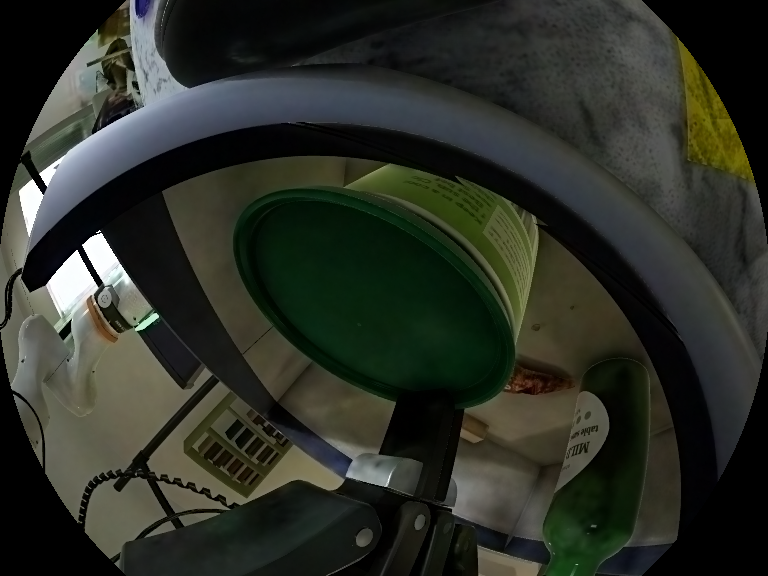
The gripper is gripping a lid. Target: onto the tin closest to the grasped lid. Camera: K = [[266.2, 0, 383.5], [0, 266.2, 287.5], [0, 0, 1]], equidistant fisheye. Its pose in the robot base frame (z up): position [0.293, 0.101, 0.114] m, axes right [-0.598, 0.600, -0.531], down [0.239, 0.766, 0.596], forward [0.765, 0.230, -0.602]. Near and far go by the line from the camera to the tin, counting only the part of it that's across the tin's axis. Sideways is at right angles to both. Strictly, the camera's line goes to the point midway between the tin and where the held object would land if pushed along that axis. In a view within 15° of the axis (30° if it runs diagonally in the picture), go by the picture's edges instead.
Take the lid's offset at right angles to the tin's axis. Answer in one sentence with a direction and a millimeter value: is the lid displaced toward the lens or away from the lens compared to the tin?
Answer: It is displaced 7.5 mm toward the lens.
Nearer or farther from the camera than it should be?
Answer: nearer
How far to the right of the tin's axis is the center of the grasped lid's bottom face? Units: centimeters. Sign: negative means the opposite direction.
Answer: -0.47
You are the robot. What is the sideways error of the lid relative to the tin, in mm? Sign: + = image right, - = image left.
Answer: -4.7 mm
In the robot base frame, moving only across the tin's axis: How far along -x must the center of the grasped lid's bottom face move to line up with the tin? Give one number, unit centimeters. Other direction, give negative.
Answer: -0.55
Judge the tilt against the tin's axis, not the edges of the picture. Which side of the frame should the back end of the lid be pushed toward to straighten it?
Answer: Left
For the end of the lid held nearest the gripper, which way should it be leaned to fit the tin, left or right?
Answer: left
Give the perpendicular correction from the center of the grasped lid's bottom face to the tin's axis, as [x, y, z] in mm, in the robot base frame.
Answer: [5.5, 7.0, 0.0]
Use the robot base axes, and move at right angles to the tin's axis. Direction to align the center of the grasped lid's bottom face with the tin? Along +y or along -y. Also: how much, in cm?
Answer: 0.70 cm +y
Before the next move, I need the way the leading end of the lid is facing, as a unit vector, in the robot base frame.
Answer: [0.05, -0.13, -0.99]
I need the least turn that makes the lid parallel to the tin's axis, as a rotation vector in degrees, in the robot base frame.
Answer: [8, 3, 0]
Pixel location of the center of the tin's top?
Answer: (382, 319)
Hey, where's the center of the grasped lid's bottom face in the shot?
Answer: (361, 321)
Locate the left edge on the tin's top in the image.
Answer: (289, 239)
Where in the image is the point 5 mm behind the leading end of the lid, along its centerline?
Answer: (352, 334)
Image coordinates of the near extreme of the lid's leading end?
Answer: (435, 222)
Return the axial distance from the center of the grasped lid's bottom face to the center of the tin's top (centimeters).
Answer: 1.00
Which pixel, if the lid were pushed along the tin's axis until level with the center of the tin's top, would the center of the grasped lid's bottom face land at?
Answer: (379, 300)
